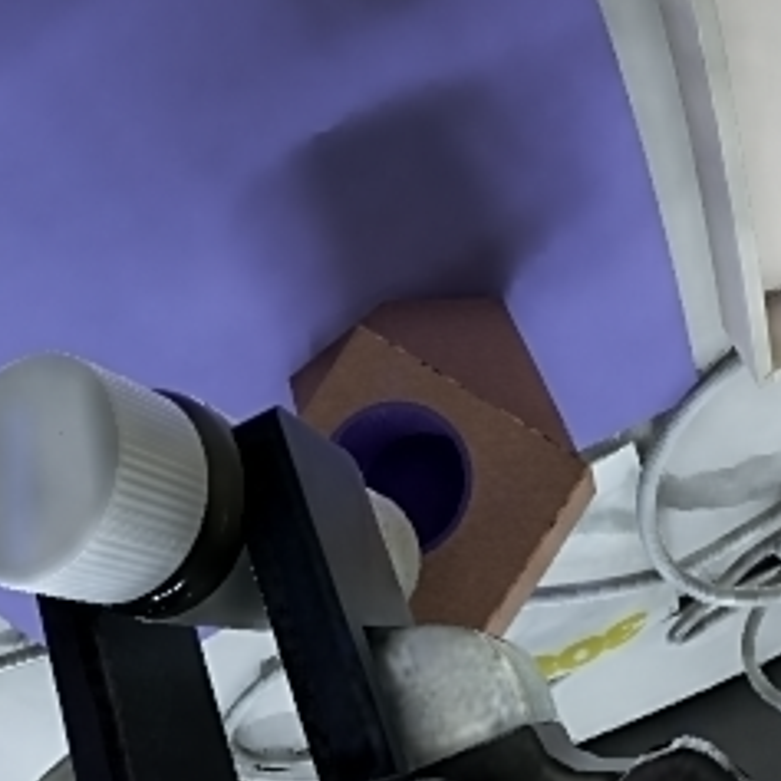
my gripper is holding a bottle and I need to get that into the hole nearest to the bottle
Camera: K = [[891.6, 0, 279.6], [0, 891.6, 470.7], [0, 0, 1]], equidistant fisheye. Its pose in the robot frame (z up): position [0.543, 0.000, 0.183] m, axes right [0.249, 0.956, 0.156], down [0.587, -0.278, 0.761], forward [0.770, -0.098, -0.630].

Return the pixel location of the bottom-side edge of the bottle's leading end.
[351, 637]
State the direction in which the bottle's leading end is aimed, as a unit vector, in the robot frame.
[0.90, 0.28, -0.33]
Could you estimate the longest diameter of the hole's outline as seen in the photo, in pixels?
146 px
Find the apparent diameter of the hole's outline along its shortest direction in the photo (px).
139 px
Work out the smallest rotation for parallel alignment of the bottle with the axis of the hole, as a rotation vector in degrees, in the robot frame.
[-3, 6, -2]
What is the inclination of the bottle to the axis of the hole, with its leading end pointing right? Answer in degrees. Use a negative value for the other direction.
4.7
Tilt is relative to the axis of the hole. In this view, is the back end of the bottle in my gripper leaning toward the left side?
Yes
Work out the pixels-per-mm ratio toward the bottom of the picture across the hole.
5.3
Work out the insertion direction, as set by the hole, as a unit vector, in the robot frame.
[0.88, 0.22, -0.43]
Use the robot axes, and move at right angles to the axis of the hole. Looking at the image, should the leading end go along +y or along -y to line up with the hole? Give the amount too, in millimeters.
+y, 4.8 mm
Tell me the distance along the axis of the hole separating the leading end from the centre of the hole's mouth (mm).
24.3 mm
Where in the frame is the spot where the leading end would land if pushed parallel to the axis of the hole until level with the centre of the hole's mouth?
[390, 567]
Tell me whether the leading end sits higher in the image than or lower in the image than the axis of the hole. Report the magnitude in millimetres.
Lower, 16.4 mm
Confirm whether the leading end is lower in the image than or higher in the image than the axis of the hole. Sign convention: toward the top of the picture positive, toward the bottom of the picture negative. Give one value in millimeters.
-16.4
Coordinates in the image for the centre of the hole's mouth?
[392, 480]
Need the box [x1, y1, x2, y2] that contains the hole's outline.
[324, 408, 464, 552]
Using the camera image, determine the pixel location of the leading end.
[353, 564]
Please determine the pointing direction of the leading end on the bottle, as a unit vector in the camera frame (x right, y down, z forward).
[0.44, 0.20, 0.88]
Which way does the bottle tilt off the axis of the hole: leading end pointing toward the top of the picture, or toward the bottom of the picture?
Down
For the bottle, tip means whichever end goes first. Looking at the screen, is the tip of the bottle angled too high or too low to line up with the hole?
Too low
